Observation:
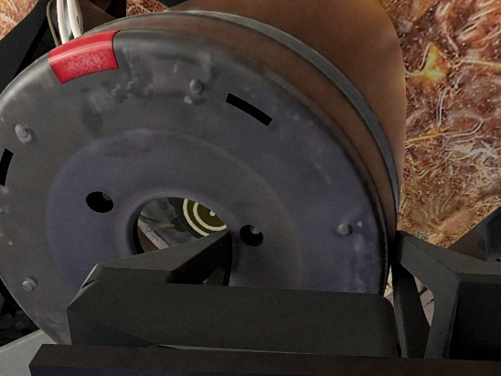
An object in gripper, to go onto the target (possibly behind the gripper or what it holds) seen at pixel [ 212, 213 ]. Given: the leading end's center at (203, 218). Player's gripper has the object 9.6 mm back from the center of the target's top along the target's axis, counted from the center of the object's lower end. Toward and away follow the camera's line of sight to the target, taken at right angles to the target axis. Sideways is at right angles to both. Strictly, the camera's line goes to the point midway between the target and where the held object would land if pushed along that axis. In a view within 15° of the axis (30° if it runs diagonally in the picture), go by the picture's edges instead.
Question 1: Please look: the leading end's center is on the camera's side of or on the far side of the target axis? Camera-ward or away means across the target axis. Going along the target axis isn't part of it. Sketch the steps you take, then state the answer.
Leading end at (203, 218), target at (212, 213)
Gap along the axis ≈ 9.6 mm
Pushed straight on, it lands at (212, 206)
Its miss has a component of 5.6 px towards the camera
Scale that way ≈ 1.88 px/mm
Offset = 5.6 / 1.88 = 3.0 mm
So: Camera's side
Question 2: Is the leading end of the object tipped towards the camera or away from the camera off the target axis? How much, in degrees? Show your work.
Leading end at (203, 218)
10 mm back along its center line: (194, 230)
If it were straight, that would be at (193, 232)
The difference has a component of 2.1 px towards the camera
At about 1.95 px/mm, that's 2.1 / 1.95 = 1.1 mm
Its back end leans asin(1.1 / 10) = 6° that way, so its leading end points away from the camera
So: 6° away
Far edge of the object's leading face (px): (123, 332)
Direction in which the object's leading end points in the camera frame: [0.12, -0.49, 0.86]
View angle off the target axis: 40°
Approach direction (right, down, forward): [0.17, -0.56, 0.81]
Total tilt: 6°
